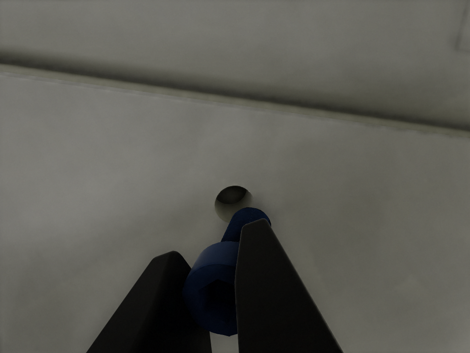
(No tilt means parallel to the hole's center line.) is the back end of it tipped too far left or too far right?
left
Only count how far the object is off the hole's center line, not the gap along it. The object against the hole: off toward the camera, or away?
toward the camera
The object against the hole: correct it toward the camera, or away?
away
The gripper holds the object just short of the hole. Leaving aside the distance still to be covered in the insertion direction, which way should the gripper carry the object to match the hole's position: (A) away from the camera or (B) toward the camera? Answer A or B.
A
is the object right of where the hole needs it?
yes
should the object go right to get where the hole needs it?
no
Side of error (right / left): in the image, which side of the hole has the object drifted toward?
Right
